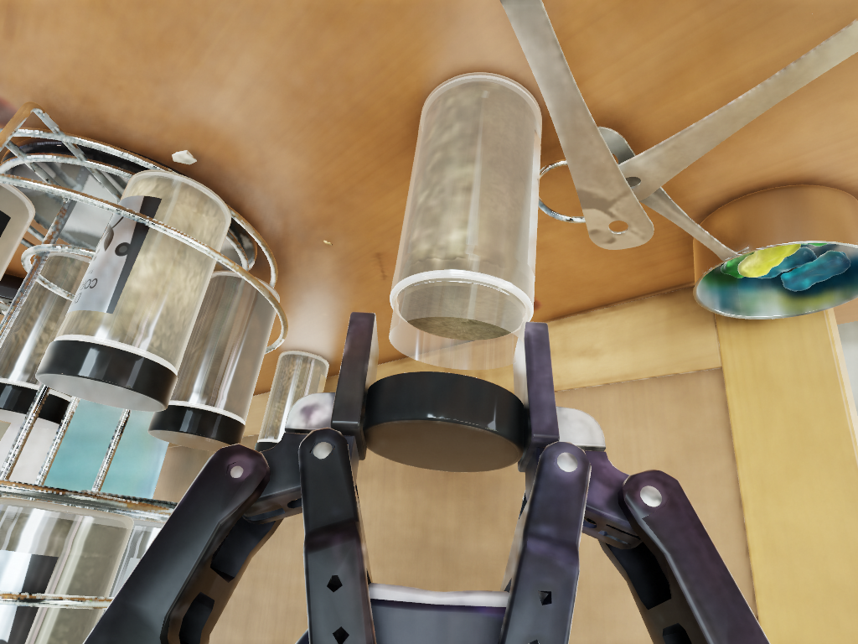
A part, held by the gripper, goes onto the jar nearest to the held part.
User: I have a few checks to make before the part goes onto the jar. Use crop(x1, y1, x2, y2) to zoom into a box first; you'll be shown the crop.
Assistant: crop(330, 220, 610, 500)
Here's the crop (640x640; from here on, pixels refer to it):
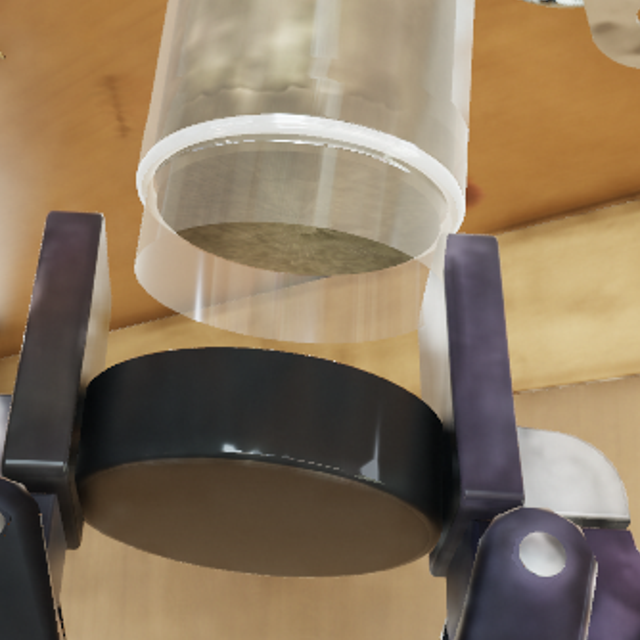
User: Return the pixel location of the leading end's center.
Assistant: (261, 425)
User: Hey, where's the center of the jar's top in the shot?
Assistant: (296, 219)
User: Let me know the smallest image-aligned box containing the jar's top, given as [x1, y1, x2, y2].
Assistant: [155, 150, 439, 274]
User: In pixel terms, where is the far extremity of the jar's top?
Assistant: (290, 273)
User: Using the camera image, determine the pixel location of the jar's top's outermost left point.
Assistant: (155, 203)
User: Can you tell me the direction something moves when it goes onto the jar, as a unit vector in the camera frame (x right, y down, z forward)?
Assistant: [0.12, -0.90, 0.41]
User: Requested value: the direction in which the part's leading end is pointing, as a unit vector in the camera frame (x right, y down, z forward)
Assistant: [0.11, -0.85, 0.51]
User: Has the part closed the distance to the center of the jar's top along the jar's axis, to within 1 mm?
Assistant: no
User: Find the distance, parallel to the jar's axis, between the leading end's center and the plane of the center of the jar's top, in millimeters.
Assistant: 27.5 mm
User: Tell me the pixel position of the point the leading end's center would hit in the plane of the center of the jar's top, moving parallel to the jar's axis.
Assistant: (284, 224)
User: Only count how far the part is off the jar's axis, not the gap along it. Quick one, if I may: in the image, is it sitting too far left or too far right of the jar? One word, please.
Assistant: left
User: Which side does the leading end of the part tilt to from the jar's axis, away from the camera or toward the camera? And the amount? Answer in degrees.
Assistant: 6° away
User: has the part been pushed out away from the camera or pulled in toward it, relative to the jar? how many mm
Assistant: pushed out away from the camera, 2.0 mm
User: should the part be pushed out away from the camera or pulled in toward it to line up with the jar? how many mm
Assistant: pulled in toward the camera, 2.0 mm
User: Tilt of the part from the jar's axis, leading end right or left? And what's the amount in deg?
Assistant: 1° left
